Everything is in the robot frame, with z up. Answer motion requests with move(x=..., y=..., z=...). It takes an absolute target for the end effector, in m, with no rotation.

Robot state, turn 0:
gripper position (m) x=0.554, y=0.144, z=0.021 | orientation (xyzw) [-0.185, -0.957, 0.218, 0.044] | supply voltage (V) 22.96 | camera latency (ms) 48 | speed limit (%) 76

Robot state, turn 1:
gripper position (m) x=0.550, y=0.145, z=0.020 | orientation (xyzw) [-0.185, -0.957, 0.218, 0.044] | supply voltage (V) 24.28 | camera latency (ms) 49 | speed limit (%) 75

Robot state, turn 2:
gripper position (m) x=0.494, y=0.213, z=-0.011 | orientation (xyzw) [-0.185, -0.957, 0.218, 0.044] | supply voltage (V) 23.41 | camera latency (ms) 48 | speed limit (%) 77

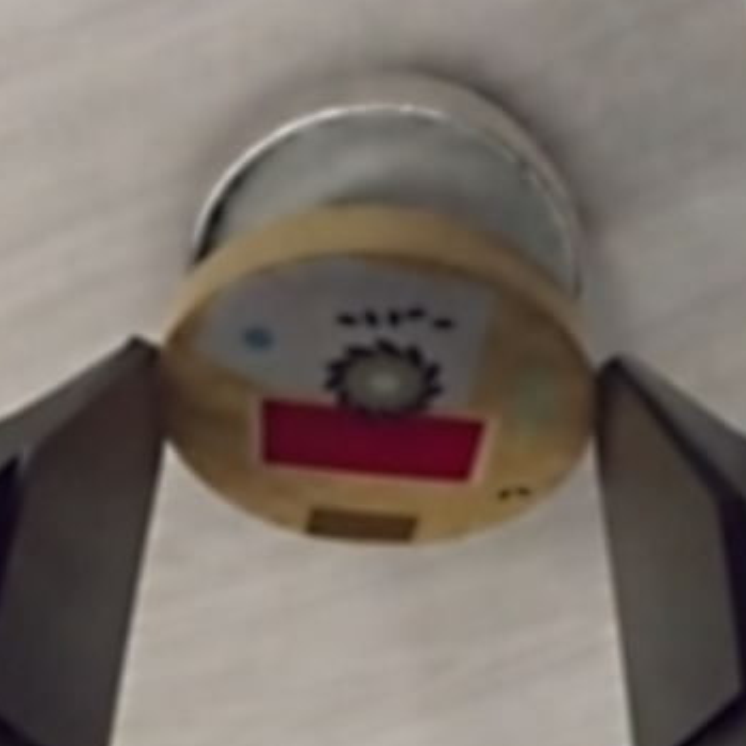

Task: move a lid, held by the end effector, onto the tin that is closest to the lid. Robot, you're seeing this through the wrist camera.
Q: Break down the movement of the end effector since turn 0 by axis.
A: x=-0.060, y=0.069, z=-0.032
